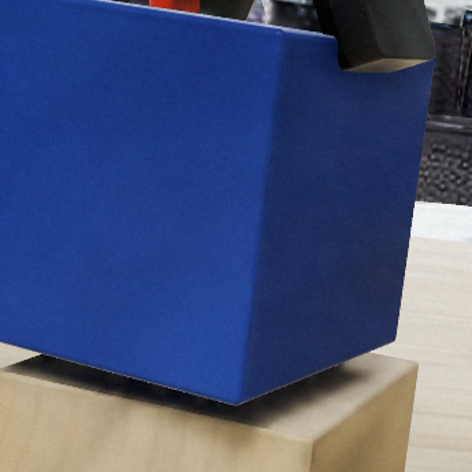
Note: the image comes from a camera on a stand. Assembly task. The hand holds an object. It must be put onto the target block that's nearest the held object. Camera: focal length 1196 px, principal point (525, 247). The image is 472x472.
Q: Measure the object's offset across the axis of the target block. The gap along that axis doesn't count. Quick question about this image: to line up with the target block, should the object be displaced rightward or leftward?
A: It should be displaced rightward.
